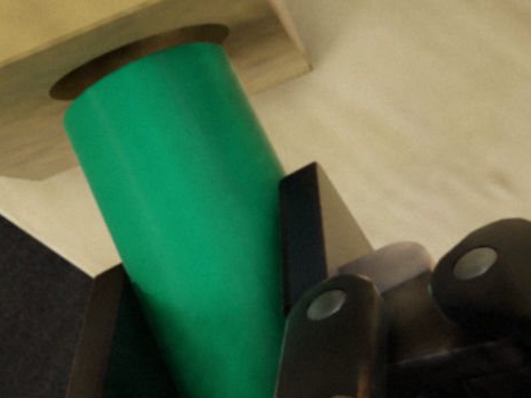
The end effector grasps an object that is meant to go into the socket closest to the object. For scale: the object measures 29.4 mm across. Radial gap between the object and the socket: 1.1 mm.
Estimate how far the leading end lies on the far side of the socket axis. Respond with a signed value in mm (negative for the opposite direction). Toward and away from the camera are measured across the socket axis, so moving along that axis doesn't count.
0.2

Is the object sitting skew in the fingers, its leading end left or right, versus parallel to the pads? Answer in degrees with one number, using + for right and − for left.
-1

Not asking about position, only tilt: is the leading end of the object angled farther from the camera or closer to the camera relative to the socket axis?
farther

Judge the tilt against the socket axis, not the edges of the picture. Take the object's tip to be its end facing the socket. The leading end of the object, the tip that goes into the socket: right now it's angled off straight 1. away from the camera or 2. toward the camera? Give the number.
1

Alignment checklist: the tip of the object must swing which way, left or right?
right

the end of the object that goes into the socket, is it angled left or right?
left

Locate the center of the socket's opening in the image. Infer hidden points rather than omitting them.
(140, 63)

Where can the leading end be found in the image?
(144, 88)

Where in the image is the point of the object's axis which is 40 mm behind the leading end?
(249, 311)

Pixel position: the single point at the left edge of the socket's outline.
(50, 96)

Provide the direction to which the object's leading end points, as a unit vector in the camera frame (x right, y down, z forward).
[-0.42, -0.85, 0.32]

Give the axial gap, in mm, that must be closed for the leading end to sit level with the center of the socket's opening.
4.1 mm

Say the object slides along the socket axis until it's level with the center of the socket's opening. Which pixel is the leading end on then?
(136, 65)

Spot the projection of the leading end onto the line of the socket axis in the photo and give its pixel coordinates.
(149, 86)
